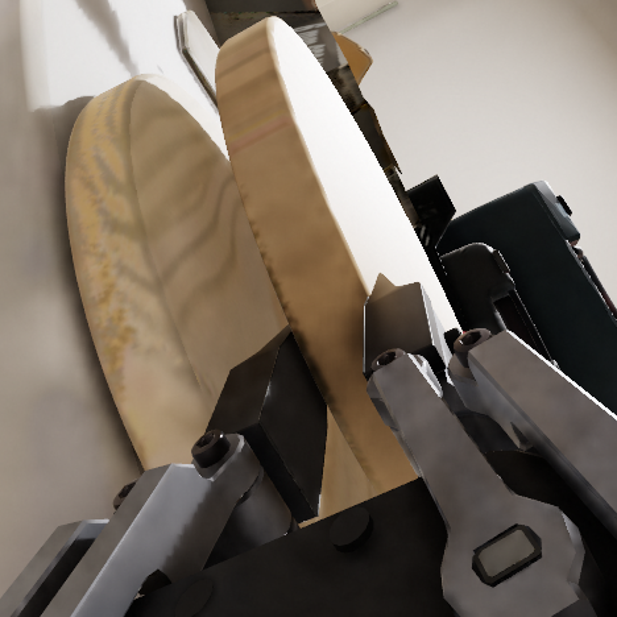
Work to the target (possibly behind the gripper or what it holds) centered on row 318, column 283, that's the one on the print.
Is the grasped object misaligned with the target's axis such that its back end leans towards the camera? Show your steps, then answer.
If it were straight, the grasped object would be seen about 85° from end-on
It's seen about 80° from end-on
Its back end leans 85 - 80 = 5° towards the camera, so its leading end points away from the camera
=> yes

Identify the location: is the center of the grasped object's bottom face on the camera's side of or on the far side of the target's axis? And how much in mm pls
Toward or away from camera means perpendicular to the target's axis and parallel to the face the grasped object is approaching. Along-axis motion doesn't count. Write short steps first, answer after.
Leading end at [364, 290], target at [283, 318]
Gap along the axis ≈ 32.3 mm
Pushed straight on, it lands at [287, 326]
Its miss has a component of 0.4 px away from the camera
Scale that way ≈ 0.6 px/mm
Offset = 0.4 / 0.6 = 0.7 mm
=> 0.7 mm to the far side

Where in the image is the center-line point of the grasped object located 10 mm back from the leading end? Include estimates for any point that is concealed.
[388, 279]

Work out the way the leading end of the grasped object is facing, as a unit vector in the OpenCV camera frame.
[-0.88, 0.44, 0.18]

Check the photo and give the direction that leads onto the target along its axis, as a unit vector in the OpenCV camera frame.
[-0.90, 0.43, 0.10]

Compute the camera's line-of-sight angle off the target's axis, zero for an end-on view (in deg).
77
